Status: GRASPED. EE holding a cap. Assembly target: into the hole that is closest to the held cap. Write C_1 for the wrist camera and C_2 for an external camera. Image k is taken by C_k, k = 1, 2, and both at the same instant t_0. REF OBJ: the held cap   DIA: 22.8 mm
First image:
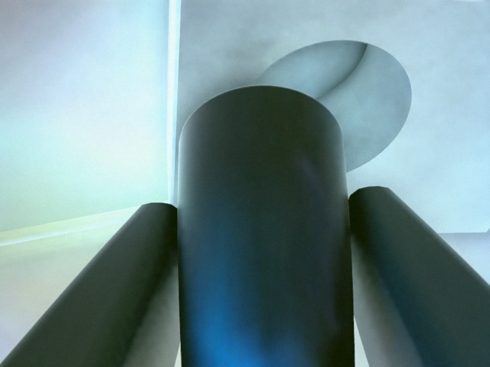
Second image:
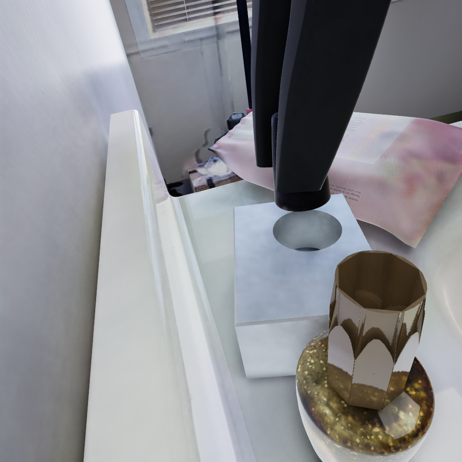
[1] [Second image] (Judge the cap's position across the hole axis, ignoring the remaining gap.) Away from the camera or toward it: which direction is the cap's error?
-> Away from the camera.
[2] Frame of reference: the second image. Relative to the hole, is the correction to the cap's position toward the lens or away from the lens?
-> Toward the lens
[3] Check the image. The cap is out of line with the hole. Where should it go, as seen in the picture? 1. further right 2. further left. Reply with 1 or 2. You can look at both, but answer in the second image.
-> 1
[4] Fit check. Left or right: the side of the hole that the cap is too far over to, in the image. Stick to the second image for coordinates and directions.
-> Left
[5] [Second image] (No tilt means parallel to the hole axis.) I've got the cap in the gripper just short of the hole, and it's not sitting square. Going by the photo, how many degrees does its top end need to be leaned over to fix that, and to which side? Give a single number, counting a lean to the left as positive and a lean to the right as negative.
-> -4°
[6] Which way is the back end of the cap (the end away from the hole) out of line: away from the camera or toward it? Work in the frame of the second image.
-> Away from the camera
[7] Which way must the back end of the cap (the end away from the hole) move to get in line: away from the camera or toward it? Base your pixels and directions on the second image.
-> Toward it
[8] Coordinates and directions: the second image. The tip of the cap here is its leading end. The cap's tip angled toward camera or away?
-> toward
